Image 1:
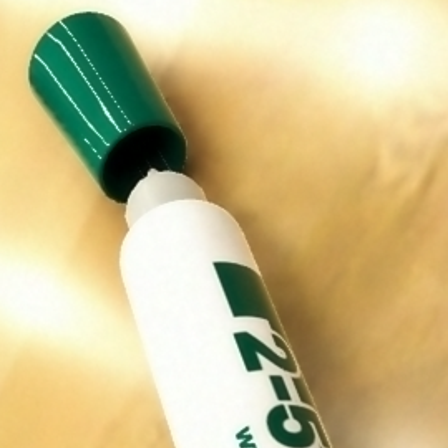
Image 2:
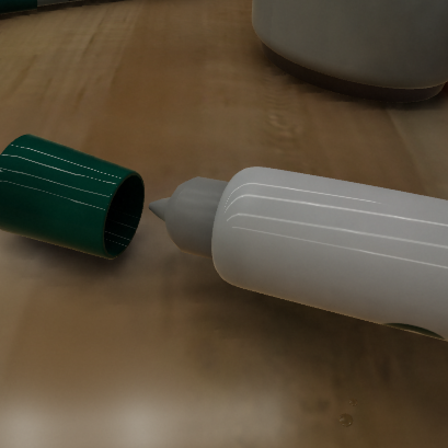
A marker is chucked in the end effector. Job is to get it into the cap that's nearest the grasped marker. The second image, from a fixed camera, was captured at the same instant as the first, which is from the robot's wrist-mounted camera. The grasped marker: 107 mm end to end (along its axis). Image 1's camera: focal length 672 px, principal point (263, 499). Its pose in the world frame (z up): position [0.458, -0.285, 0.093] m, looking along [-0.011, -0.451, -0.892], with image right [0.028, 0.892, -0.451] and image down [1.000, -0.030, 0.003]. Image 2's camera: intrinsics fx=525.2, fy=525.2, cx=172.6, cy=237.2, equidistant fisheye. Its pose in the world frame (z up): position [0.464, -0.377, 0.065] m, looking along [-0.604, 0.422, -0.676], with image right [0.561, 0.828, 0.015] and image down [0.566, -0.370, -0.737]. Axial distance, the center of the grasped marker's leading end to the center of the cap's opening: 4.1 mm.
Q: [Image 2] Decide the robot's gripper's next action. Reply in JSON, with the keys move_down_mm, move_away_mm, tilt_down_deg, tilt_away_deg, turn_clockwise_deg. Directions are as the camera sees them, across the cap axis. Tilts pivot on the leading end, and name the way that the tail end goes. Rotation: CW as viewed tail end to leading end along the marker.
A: {"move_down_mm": 2.7, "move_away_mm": 0.8, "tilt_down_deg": 4, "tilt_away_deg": 12, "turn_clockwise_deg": 0}
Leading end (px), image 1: (152, 171)
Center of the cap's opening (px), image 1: (144, 165)
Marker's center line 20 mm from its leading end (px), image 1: (189, 272)
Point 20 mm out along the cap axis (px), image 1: (206, 263)
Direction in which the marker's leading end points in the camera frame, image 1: [-0.31, -0.87, 0.37]
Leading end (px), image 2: (150, 206)
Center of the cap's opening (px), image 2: (124, 215)
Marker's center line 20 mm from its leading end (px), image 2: (267, 230)
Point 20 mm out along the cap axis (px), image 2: (240, 251)
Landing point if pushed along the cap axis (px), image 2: (127, 199)
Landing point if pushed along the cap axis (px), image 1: (139, 152)
